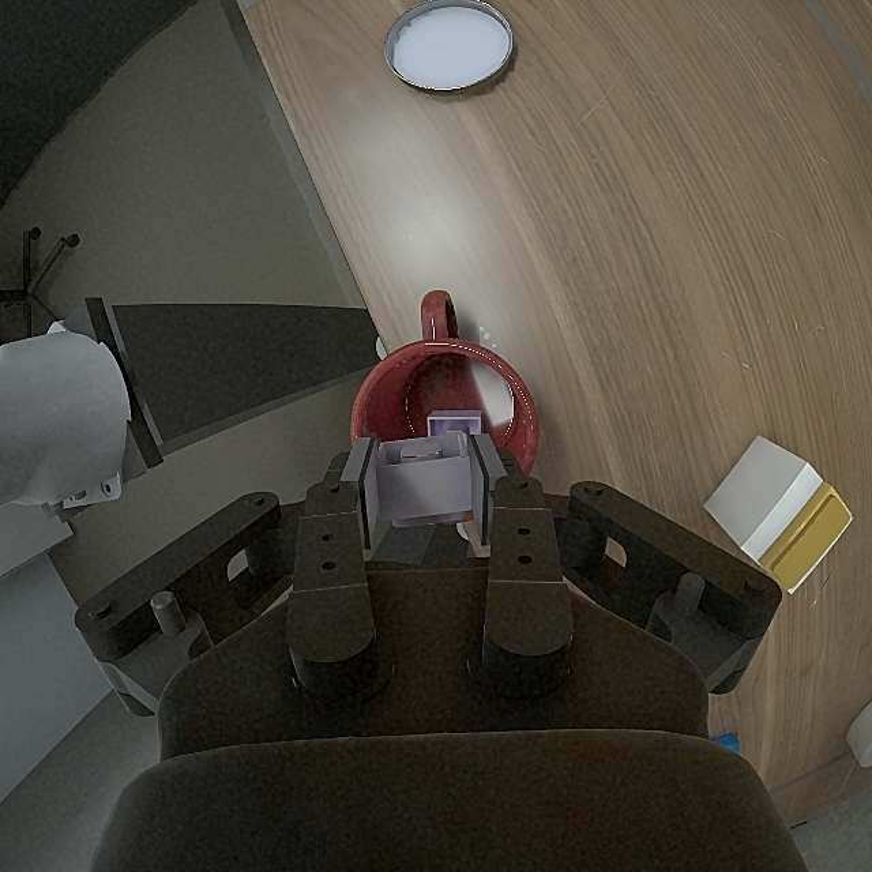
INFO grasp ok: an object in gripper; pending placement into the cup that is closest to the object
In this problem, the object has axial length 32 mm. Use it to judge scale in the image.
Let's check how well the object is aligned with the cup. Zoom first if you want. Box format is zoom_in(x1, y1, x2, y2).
zoom_in(320, 280, 610, 570)
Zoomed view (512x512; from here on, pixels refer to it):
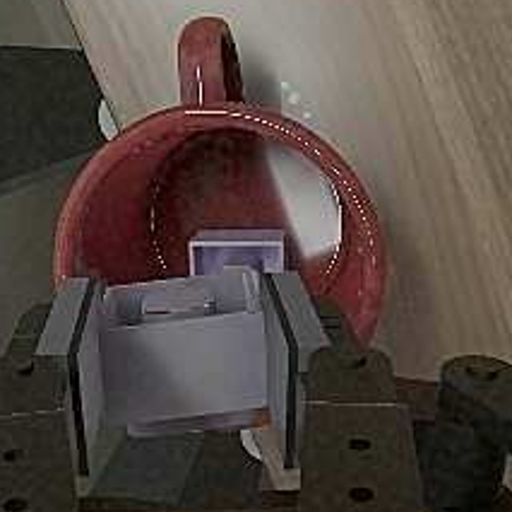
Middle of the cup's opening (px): (214, 275)
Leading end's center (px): (183, 319)
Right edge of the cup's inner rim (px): (367, 282)
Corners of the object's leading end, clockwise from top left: (106, 287), (248, 268), (257, 349), (120, 367)
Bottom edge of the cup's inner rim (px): (213, 415)
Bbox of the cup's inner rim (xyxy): [69, 123, 366, 414]
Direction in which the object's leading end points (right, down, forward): [-0.04, -0.25, 0.97]
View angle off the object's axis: 18°
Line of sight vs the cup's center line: 17°
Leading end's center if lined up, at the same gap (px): (187, 317)
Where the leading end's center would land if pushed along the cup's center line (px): (210, 277)
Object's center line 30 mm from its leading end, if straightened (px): (152, 366)
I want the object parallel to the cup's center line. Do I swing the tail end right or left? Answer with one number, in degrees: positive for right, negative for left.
-12
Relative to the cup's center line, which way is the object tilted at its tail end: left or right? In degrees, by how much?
Right, 12°
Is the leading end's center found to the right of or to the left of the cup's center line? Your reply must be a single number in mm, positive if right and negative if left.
-1
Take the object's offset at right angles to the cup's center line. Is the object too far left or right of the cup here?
left
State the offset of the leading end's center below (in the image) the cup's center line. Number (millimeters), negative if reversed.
0
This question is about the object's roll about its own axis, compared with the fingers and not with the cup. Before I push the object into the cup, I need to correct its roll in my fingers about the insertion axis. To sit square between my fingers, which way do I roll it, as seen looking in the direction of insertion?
Clockwise
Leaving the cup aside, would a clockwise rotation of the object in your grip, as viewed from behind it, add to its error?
No
